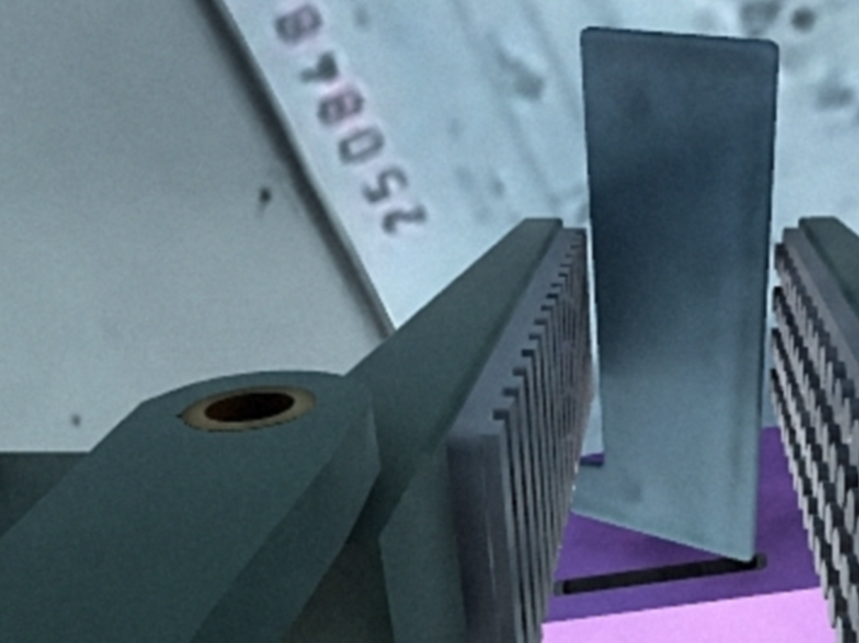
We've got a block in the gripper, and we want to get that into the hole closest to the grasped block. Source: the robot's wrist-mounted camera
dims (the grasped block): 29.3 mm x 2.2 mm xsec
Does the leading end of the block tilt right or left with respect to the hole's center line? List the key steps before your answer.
Leading end at (658, 535)
50 mm back along its center line: (669, 177)
If it were straight, that would be at (561, 227)
The difference has a component of 122.7 px right
At about 9.1 px/mm, that's 122.7 / 9.1 = 13.5 mm
Its rear end leans asin(13.5 / 50) = 16° that way, so its leading end points left
Answer: Left
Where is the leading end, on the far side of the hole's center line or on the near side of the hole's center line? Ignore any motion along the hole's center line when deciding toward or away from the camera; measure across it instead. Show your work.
Leading end at (658, 535), hole at (658, 574)
Gap along the axis ≈ 10.7 mm
Pushed straight in, it lands at (672, 582)
Its miss has a component of 11.6 px to the near side
Scale that way ≈ 5.06 px/mm
Offset = 11.6 / 5.06 = 2.3 mm
Answer: Near side
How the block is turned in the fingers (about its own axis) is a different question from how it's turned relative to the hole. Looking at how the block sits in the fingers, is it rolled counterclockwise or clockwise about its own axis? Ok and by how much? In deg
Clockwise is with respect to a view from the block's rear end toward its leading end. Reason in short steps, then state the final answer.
Across its leading end, its midline runs from (572, 509) to (750, 563)
Square in the fingers, that would run from (558, 533) to (757, 538)
So it's rolled about 25° clockwise
Answer: Clockwise, 25 degrees
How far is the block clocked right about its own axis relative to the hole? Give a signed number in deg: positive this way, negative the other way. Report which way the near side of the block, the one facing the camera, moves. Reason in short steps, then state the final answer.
Across its leading end, its midline runs from (572, 509) to (750, 563)
Matched to the hole, that would run from (558, 532) to (757, 538)
So it's rolled about 25° left
Answer: -25
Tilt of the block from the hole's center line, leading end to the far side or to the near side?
Near side
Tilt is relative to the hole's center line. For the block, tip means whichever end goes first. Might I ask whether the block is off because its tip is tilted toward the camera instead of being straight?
Yes
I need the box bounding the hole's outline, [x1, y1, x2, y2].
[561, 554, 757, 595]
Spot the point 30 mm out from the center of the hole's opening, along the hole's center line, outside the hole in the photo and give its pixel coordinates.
(611, 430)
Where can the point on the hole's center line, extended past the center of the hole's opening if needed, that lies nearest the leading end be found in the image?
(643, 528)
